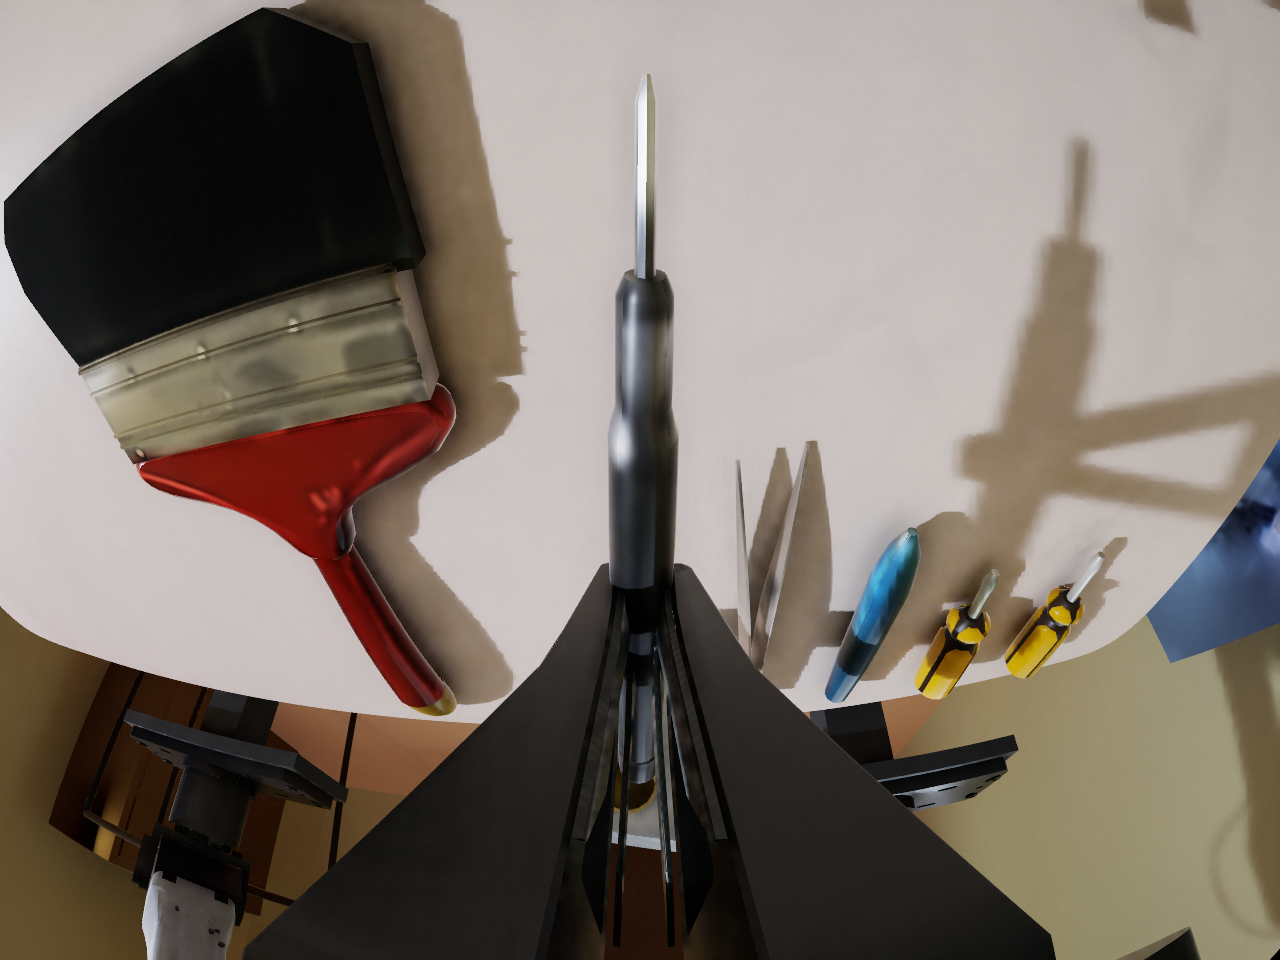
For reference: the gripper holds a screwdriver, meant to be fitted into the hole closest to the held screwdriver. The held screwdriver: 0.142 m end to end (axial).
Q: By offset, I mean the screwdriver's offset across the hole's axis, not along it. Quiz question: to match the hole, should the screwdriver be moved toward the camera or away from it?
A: Toward it
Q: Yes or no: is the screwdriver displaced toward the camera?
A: No
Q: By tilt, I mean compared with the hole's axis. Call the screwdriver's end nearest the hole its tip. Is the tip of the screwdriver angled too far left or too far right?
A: Too far left
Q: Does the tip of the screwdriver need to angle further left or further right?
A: Further right
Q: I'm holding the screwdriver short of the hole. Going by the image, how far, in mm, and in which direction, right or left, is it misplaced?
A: 4 mm, right
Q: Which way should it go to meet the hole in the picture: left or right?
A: Left
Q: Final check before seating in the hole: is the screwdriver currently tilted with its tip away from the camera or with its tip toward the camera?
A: It is tilted with its tip 4° toward the camera.
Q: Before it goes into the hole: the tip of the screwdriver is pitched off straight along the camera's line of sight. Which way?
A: Toward the lens
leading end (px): [638, 765]
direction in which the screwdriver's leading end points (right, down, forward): [-0.01, 0.79, 0.61]
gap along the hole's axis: 6 mm
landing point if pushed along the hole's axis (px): [640, 772]
